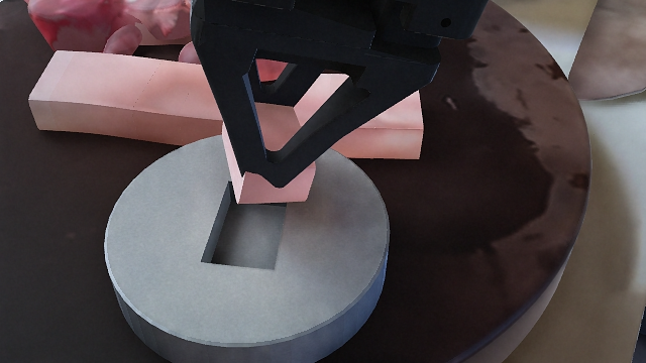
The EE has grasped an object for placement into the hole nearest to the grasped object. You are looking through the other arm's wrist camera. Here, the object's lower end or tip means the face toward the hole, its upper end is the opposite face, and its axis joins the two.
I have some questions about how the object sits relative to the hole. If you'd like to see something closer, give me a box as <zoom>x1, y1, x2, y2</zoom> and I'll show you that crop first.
<zoom>80, 50, 370, 340</zoom>
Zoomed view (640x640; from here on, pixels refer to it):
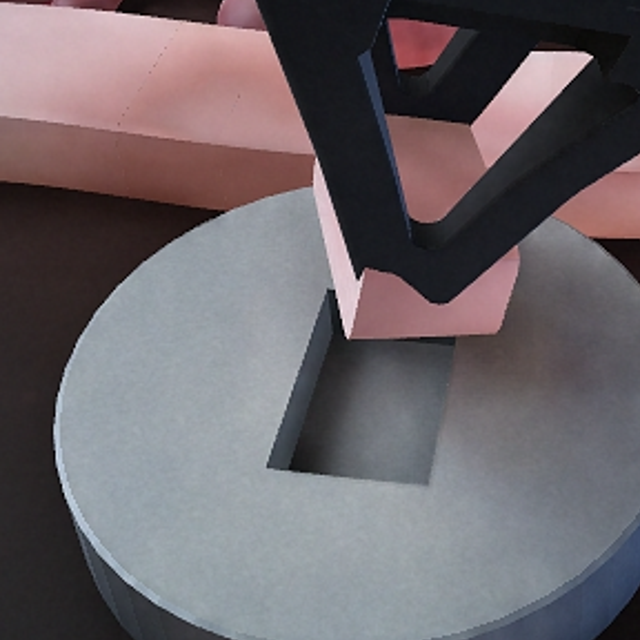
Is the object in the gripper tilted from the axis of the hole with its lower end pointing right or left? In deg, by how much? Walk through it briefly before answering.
Lower end at (398, 259)
10 mm back along its center line: (408, 216)
If it were straight, that would be at (395, 215)
The difference has a component of 13.6 px right
At about 6.07 px/mm, that's 13.6 / 6.07 = 2.2 mm
Its upper end leans asin(2.2 / 10) = 13° that way, so its lower end points left
Final answer: Left, 13°
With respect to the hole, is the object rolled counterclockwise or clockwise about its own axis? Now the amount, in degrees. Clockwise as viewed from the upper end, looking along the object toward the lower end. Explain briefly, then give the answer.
Across its lower end, its midline runs from (326, 260) to (467, 257)
Matched to the hole, that would run from (327, 240) to (468, 277)
So it's rolled about 23° counterclockwise
Final answer: Counterclockwise, 23°
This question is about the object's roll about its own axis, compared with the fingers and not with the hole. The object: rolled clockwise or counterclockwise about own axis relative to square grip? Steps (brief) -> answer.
Across its lower end, its midline runs from (326, 260) to (467, 257)
Square in the fingers, that would run from (325, 252) to (469, 266)
So it's rolled about 9° counterclockwise
Final answer: Counterclockwise
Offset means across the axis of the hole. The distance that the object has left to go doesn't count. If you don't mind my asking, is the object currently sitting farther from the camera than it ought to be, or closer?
farther
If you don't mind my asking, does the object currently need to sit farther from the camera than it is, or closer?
closer
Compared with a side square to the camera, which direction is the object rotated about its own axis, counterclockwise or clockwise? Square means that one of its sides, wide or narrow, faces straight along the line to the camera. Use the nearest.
Counterclockwise
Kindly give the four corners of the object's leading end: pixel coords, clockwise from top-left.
(307, 184), (442, 183), (494, 338), (347, 344)
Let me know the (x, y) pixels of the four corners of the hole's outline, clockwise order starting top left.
(322, 288), (467, 302), (427, 486), (265, 469)
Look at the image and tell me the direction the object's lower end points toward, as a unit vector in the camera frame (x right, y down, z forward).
[-0.24, 0.70, 0.68]
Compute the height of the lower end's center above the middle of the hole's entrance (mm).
7.6 mm
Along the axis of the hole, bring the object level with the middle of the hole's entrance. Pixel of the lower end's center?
(400, 290)
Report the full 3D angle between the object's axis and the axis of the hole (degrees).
13°
